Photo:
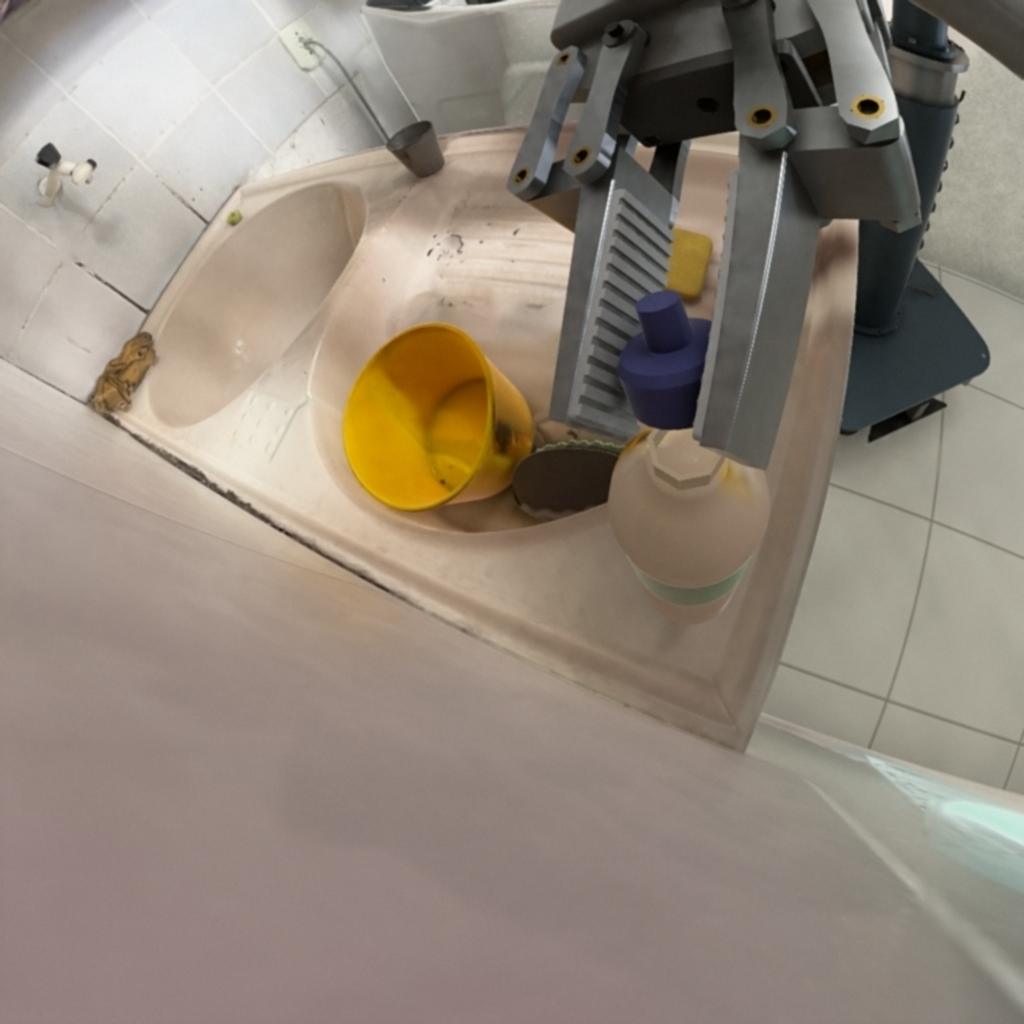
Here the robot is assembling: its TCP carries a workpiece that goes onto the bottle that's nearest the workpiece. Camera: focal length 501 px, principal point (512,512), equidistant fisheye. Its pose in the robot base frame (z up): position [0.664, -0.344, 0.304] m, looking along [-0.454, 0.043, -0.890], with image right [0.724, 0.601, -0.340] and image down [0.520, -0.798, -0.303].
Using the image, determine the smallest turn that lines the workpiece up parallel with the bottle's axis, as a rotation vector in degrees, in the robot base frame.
[14, 22, 0]
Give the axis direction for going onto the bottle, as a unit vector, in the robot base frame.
[0.00, 0.00, -1.00]
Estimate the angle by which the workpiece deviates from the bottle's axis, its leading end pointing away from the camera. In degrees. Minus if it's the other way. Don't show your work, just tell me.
-24
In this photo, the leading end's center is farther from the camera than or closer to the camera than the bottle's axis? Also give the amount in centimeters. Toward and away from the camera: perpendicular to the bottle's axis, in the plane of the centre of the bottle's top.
farther, 0.23 cm
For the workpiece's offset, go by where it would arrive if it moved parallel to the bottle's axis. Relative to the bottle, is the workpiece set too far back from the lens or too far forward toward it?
Too far back from the lens, 2.3 mm.
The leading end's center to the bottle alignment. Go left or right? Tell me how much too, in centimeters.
left, 0.09 cm
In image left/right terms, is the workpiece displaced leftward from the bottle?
No
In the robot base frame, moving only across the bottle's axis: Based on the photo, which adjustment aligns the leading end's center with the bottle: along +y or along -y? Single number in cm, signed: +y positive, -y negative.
-0.24
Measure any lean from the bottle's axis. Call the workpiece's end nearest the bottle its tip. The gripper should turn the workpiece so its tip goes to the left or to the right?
So the tip goes to the left.
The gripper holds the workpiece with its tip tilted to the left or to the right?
The tip is tilted to the right.
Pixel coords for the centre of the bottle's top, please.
(685,443)
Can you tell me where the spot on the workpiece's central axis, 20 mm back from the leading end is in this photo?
(660,309)
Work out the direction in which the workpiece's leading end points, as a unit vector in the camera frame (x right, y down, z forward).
[0.43, 0.66, 0.62]
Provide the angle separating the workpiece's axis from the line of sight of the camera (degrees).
56°
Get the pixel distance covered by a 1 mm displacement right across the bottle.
4.0
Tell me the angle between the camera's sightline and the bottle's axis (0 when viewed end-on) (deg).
25°
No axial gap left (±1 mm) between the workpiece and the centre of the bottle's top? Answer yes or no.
no
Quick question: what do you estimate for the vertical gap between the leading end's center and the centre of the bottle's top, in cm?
2.03 cm
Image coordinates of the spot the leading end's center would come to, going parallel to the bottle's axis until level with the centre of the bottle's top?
(689,434)
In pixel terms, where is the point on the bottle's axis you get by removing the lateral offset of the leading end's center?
(682,402)
